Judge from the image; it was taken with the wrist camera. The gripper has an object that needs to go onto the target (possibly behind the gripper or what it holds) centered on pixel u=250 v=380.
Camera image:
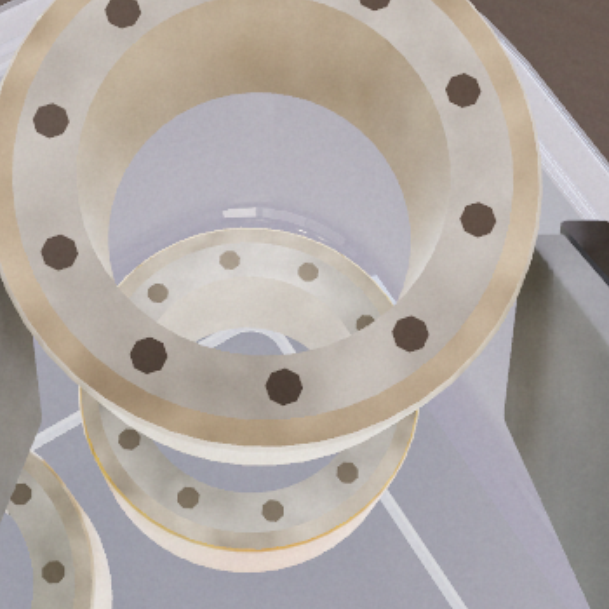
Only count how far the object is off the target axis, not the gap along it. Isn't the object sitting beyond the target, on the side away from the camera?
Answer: Yes
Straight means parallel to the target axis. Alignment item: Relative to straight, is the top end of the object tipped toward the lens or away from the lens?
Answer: The top end is tipped 10° toward the lens.
